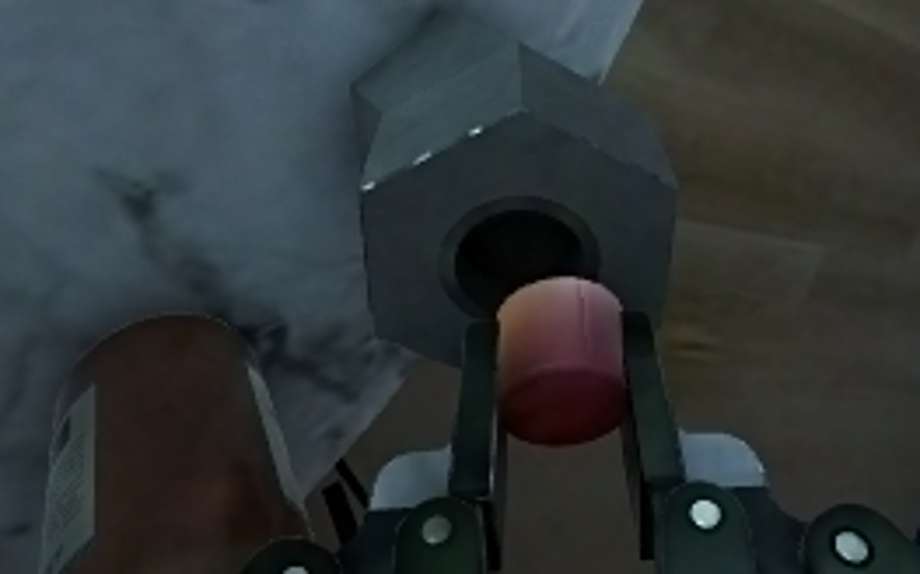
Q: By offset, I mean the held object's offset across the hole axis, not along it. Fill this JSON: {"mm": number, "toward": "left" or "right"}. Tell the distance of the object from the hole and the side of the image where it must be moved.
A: {"mm": 7.4, "toward": "left"}
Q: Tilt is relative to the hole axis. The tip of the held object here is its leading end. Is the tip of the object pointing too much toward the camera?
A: Yes
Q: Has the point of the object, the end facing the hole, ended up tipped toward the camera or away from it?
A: Toward the camera
